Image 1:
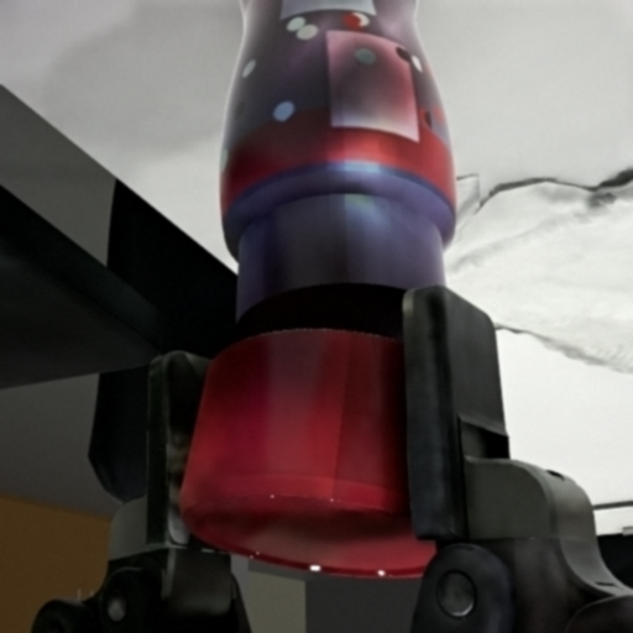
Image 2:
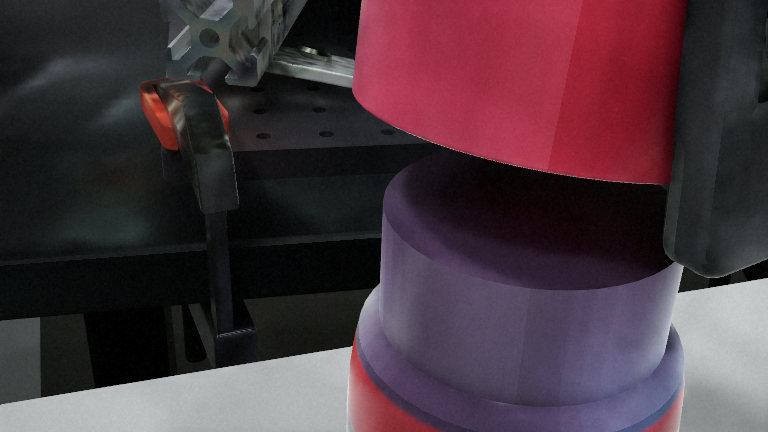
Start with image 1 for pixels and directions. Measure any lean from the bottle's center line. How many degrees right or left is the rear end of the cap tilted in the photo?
9° left.
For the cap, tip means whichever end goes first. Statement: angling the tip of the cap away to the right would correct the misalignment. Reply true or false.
false
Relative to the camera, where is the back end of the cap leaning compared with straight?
Toward the camera
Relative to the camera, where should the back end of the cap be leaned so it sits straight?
Away from the camera
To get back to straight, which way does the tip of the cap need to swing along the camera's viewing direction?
Toward the camera
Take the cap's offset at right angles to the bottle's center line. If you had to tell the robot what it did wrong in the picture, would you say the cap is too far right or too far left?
I'd say it's too far left.
